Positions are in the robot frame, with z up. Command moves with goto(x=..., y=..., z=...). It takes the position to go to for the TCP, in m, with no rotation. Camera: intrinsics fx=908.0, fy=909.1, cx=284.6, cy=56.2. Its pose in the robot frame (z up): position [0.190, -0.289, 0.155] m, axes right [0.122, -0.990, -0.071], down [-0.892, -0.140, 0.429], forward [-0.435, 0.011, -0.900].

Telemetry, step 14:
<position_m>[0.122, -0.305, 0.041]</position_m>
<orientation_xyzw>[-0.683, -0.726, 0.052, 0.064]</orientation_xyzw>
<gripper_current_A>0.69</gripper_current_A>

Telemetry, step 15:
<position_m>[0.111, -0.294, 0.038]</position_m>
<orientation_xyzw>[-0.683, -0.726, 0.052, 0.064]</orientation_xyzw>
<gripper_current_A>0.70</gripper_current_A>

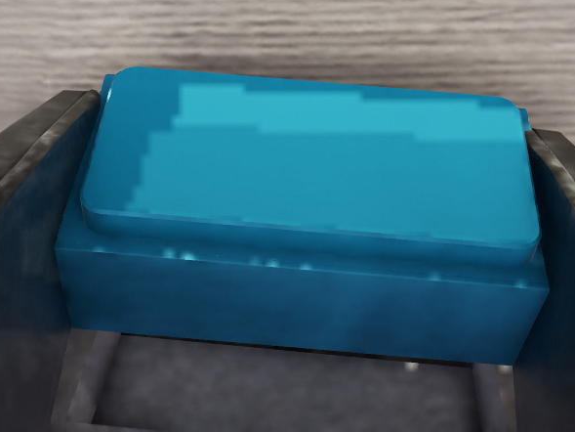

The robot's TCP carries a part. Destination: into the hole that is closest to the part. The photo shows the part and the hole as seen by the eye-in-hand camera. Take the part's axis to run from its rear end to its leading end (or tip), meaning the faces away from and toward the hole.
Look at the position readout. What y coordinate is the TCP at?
-0.294

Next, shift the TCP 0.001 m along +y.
goto(x=0.111, y=-0.293, z=0.038)
